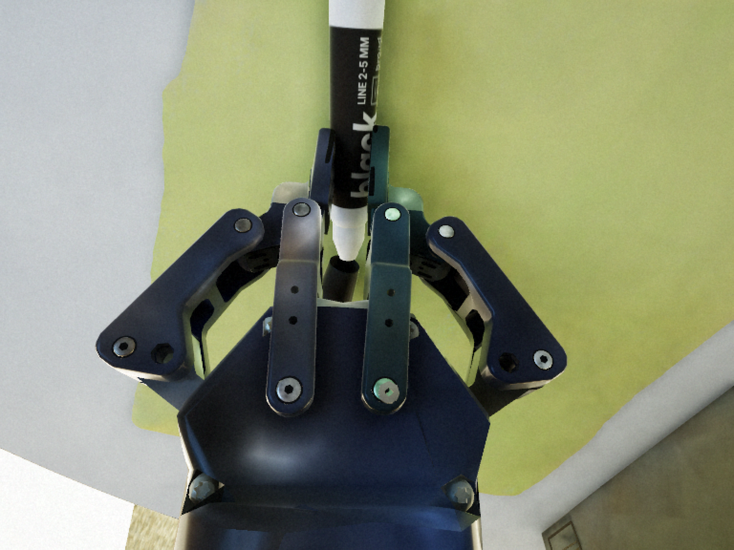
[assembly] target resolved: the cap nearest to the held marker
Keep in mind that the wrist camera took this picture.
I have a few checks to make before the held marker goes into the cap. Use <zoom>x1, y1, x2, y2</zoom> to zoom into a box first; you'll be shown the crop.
<zoom>270, 160, 410, 300</zoom>
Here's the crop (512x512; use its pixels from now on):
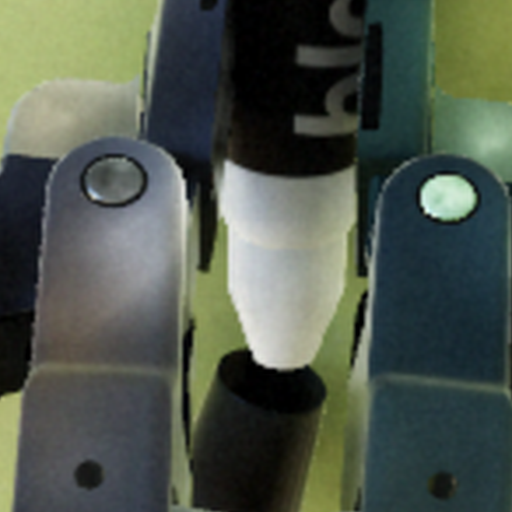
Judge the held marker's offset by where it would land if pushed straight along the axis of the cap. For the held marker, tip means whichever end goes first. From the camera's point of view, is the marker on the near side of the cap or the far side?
The near side.
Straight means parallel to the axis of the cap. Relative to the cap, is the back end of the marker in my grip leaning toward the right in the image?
No
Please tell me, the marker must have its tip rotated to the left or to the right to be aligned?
To the left.
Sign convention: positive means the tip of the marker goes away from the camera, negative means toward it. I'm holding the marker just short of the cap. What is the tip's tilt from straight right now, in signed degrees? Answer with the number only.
2.6
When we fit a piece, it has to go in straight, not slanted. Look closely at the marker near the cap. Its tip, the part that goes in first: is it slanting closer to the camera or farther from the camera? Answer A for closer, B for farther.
B
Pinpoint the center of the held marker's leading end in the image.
[283, 352]
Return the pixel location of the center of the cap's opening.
[271, 381]
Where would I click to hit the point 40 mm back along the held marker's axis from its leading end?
[294, 51]
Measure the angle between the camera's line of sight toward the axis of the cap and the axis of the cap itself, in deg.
58.3 degrees
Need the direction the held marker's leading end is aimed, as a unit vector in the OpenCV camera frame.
[-0.06, 0.82, 0.57]
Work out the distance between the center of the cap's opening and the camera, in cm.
19.5 cm
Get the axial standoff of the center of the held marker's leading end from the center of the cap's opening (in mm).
6.0 mm
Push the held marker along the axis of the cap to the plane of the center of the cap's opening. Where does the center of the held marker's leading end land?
[271, 390]
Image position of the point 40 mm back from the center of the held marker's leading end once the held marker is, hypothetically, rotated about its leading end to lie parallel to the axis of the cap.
[373, 61]
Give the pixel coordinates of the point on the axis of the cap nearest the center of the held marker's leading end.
[283, 343]
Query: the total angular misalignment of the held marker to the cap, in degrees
13.0 degrees
